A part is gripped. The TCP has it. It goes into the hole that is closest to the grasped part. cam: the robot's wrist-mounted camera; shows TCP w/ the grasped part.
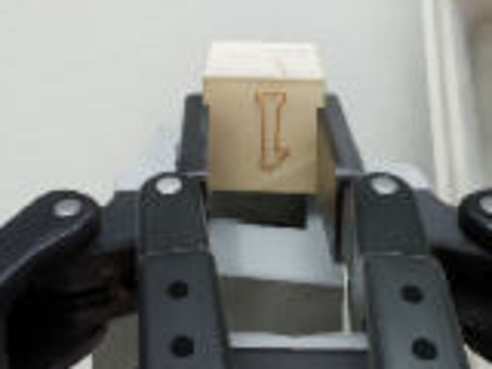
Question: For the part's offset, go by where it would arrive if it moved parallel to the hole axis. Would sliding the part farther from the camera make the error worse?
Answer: Yes
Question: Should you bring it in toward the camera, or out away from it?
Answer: In toward the camera
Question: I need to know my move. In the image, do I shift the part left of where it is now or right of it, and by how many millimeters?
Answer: Left of it, 4.0 mm
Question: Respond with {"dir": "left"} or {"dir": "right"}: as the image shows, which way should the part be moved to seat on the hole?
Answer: {"dir": "left"}
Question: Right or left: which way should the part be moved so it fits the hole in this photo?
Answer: left
